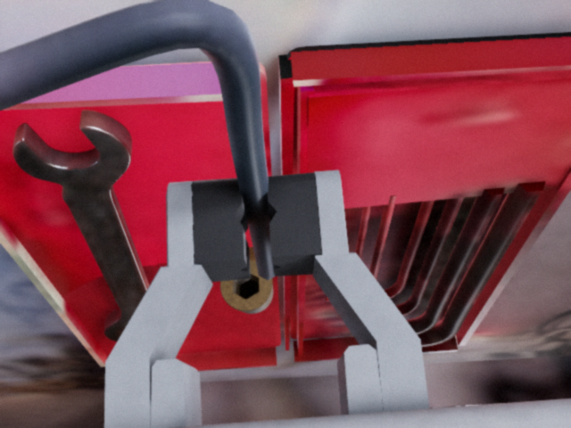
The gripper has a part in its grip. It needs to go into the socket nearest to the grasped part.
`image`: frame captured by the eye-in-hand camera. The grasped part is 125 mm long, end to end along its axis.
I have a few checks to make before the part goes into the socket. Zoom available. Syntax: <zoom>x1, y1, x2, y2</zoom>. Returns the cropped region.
<zoom>190, 200, 330, 340</zoom>
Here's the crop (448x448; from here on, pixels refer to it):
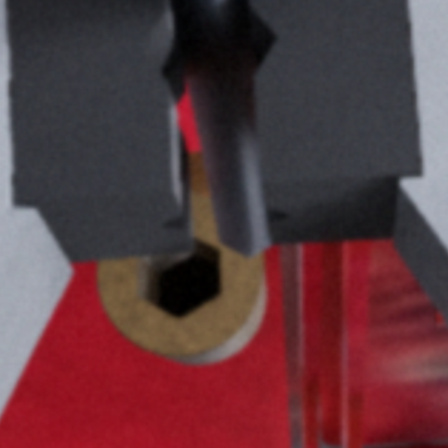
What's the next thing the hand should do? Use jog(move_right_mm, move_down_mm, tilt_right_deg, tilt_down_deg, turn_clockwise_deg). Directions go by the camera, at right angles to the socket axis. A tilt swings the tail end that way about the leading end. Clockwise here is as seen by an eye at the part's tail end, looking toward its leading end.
jog(-7.9, 2.4, 1, 10, 0)
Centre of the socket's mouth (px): [178, 273]
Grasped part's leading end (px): [249, 225]
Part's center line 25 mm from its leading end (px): [234, 146]
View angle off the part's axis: 15°
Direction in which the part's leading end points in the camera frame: [0.02, 0.33, 0.94]
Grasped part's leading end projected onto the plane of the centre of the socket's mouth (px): [254, 250]
